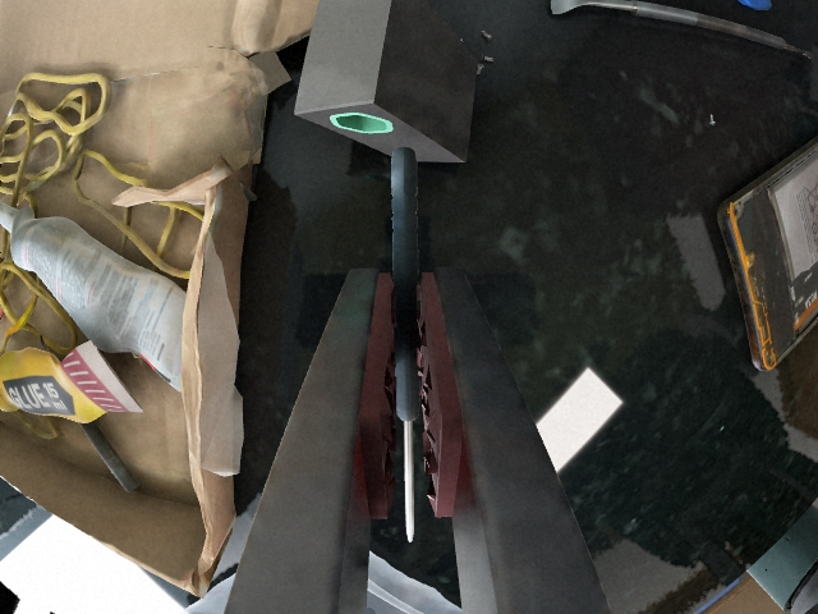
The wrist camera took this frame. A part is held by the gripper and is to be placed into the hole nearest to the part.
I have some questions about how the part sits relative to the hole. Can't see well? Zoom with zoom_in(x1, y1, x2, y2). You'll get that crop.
zoom_in(270, 50, 520, 300)
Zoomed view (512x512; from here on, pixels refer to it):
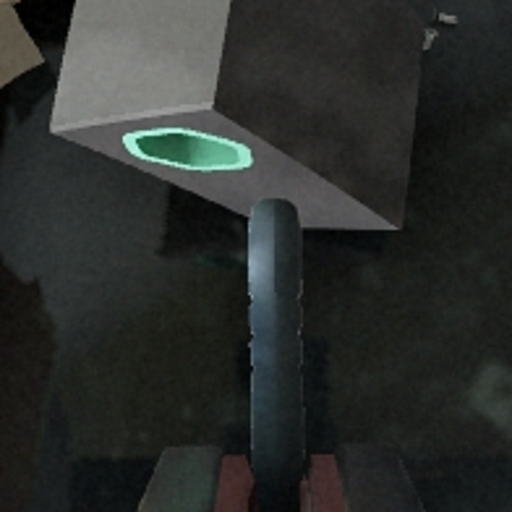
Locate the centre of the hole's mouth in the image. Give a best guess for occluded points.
(188, 150)
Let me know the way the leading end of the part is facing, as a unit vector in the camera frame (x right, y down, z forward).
[-0.01, -0.99, -0.12]
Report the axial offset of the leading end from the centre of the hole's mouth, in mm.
5.2 mm
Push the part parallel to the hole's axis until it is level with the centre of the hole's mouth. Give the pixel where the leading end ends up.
(281, 149)
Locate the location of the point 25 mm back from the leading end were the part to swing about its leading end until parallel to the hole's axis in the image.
(239, 470)
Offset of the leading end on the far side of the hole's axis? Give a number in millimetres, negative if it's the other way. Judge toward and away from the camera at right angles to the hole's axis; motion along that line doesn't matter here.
-4.3
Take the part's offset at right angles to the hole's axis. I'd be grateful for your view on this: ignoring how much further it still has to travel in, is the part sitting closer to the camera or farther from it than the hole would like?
closer
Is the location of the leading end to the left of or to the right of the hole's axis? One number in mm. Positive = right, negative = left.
8.7
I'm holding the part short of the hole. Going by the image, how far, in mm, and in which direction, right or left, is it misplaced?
8.7 mm, right
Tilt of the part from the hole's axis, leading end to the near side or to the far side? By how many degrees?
far side, 3°
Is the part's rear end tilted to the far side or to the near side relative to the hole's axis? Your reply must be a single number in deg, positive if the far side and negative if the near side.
-3
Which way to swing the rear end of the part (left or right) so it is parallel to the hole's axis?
left
